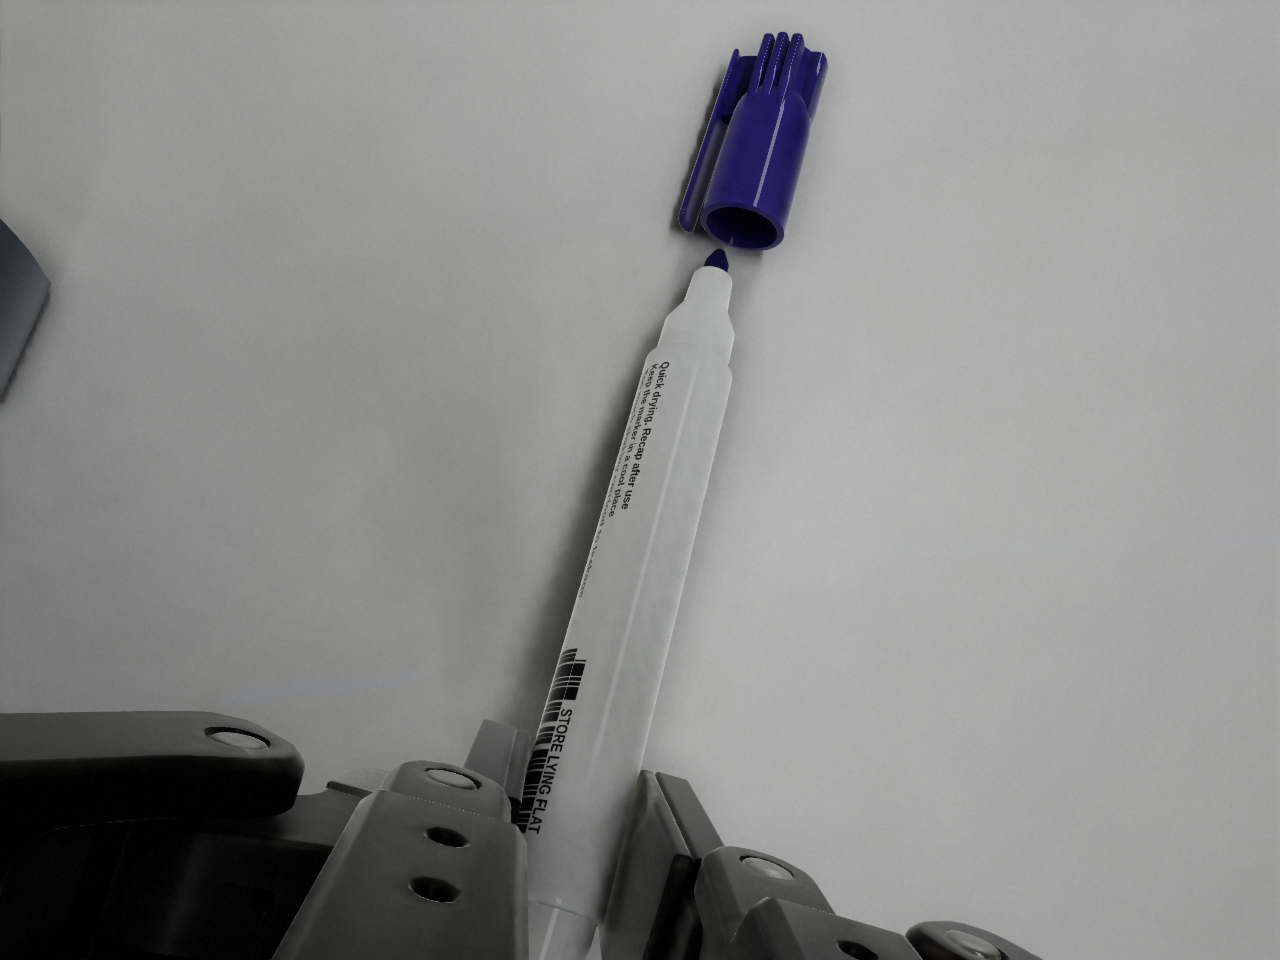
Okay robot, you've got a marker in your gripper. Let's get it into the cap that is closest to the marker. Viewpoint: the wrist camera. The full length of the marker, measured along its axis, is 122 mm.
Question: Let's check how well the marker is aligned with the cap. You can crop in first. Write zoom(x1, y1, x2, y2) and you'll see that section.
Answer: zoom(630, 130, 900, 400)
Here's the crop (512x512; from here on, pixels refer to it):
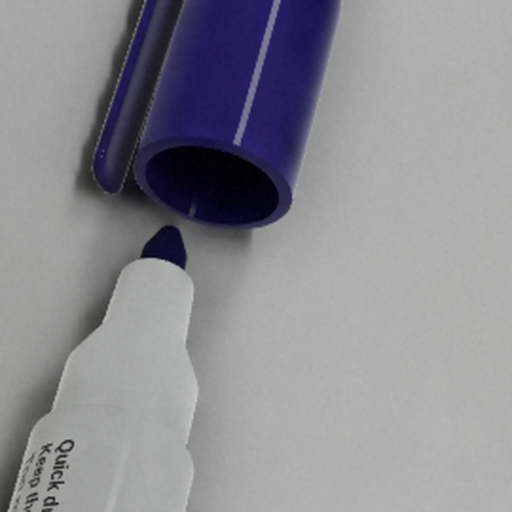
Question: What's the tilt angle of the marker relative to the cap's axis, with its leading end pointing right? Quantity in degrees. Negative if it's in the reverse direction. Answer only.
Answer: -1
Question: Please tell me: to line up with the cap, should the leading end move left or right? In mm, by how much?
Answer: right, 2.6 mm
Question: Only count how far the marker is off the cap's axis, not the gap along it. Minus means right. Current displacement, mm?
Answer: 2.6 mm
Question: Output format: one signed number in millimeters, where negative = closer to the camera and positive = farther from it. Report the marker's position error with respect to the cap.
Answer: 2.5
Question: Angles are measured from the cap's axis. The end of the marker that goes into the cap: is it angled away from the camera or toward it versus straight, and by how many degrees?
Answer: Away from the camera, 15°
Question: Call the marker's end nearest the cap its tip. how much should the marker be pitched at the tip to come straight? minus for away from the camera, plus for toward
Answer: +15°
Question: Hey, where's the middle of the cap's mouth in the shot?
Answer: [211, 186]
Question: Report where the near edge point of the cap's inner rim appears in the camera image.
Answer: [222, 150]
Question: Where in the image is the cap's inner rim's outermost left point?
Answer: [145, 167]
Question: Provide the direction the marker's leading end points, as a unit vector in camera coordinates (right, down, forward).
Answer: [0.23, -0.83, 0.50]
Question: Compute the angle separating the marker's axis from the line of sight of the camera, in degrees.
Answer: 46°
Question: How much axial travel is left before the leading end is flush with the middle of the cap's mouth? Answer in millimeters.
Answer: 4.1 mm
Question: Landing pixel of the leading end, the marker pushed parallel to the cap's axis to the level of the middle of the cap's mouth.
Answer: [182, 192]
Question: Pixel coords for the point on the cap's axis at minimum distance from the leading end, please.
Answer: [201, 223]
